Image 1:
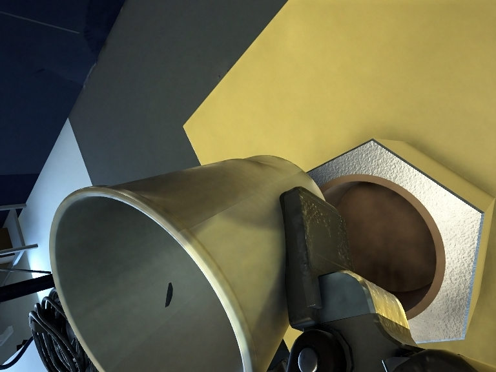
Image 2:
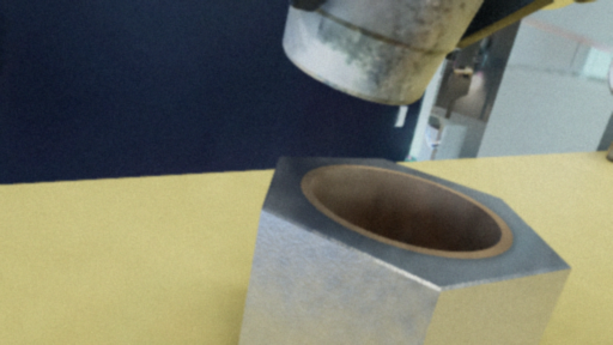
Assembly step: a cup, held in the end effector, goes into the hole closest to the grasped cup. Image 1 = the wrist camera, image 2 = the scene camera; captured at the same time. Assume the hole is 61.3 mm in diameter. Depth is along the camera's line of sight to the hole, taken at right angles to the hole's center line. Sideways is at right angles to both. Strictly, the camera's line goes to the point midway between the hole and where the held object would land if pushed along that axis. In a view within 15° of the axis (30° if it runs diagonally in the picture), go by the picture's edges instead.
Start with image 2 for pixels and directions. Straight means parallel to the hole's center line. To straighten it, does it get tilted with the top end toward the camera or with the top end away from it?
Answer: Top away
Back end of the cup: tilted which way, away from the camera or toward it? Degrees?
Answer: Toward the camera, 10°
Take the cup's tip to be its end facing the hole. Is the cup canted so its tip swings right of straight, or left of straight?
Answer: Left
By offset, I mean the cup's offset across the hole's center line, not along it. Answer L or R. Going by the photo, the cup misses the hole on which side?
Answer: L
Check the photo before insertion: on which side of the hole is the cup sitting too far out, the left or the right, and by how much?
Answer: The left, 26 mm
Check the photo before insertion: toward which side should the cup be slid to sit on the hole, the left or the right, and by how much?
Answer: The right, 26 mm
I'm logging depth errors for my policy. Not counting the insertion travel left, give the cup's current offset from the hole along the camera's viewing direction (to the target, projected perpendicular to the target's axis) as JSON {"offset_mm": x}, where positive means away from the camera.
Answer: {"offset_mm": 13}
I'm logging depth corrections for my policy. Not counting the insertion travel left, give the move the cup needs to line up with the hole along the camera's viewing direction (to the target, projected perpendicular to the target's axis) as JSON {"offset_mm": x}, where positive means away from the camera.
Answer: {"offset_mm": -13}
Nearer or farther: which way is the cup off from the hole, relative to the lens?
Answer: Farther
